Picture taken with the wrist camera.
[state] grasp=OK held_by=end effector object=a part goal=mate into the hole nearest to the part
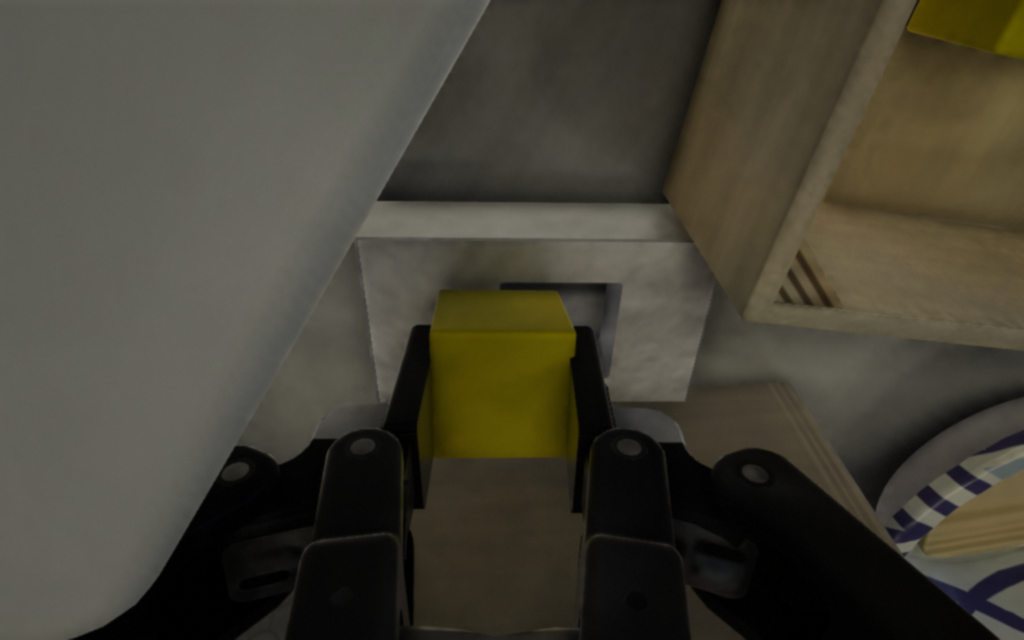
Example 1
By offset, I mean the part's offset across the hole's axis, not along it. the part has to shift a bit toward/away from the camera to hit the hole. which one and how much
away, 2.4 mm

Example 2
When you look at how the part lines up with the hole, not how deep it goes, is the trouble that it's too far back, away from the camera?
No

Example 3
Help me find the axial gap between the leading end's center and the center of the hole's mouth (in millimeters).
6.0

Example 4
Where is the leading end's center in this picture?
(497, 344)

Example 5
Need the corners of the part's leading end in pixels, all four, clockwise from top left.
(438, 288), (558, 289), (552, 396), (440, 396)

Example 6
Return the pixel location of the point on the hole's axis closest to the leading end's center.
(559, 346)

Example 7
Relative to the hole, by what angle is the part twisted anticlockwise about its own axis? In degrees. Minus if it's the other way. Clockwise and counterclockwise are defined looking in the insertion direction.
-1

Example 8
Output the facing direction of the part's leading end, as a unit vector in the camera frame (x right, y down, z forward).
[-0.06, -0.34, 0.94]

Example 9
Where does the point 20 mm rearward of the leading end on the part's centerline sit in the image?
(500, 377)

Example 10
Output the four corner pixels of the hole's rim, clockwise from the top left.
(499, 282), (623, 282), (608, 378), (498, 378)

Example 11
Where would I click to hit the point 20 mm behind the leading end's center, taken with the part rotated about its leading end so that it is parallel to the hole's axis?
(498, 396)

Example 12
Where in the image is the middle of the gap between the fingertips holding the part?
(502, 360)

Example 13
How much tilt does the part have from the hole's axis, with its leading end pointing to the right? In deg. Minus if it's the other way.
-3

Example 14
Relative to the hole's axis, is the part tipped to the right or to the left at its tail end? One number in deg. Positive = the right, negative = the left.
+3

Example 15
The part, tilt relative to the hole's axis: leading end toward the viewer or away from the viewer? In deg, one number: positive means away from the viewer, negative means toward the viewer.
+14

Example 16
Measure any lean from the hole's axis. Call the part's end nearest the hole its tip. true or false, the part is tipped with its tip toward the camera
false

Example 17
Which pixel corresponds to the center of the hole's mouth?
(557, 333)

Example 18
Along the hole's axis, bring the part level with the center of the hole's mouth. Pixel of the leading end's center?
(497, 331)

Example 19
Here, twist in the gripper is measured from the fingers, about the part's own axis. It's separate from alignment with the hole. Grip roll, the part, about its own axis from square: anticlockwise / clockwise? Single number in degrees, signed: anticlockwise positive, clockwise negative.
-1

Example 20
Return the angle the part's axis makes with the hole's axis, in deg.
15
